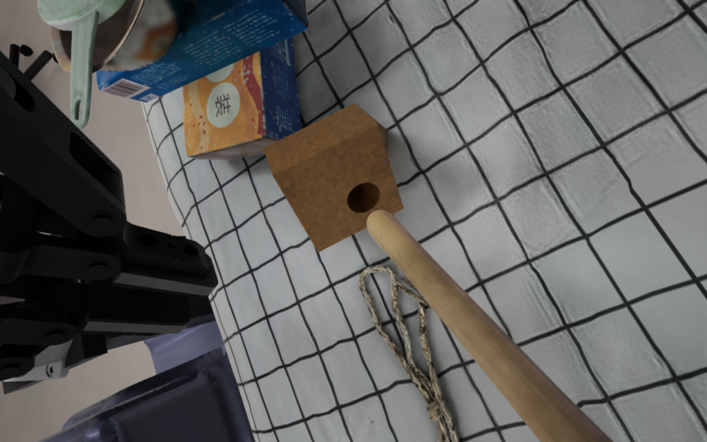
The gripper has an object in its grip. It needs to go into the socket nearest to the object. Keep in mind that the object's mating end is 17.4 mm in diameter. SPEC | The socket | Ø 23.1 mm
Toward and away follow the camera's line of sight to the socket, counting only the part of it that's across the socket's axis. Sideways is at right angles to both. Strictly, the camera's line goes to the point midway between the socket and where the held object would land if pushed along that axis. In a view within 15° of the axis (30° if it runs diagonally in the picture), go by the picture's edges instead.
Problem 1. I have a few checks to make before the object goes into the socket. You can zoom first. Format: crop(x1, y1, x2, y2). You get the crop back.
crop(300, 120, 450, 270)
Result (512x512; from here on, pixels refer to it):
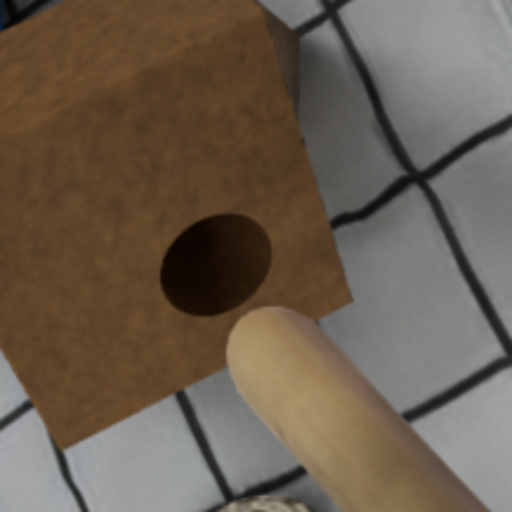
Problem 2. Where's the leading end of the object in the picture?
[259, 337]
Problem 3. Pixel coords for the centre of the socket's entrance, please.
[216, 266]
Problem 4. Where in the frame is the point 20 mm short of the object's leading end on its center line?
[315, 400]
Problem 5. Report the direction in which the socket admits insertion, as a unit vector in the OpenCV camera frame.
[-0.33, -0.56, 0.76]
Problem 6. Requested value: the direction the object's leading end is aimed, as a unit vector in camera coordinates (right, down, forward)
[-0.39, -0.50, 0.77]
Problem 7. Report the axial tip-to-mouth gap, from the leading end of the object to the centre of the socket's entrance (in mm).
30
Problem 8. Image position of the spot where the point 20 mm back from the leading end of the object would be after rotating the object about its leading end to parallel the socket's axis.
[307, 407]
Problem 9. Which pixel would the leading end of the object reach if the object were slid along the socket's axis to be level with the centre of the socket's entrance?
[199, 250]
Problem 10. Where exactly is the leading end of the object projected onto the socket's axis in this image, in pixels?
[278, 354]
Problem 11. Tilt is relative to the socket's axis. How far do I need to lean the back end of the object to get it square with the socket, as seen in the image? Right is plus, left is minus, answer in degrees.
-4.7°
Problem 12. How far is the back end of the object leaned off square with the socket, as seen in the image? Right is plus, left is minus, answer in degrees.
4.7°
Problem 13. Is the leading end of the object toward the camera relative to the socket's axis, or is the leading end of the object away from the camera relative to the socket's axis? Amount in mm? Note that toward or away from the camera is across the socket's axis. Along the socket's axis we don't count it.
6 mm toward
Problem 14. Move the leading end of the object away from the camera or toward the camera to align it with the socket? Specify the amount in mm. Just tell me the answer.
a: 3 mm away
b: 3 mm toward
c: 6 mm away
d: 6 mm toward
c
